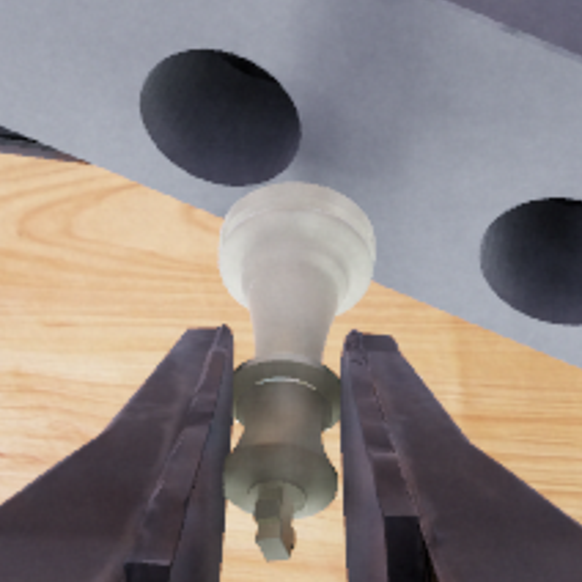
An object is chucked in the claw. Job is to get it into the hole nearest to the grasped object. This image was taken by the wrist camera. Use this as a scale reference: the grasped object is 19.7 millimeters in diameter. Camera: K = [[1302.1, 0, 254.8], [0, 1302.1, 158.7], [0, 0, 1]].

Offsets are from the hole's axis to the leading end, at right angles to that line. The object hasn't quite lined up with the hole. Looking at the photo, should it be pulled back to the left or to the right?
It should be pulled back to the left.
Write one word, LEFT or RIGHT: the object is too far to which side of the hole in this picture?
RIGHT
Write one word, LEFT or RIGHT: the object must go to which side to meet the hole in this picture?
LEFT
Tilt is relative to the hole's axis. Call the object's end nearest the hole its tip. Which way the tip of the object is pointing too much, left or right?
It points too much to the left.
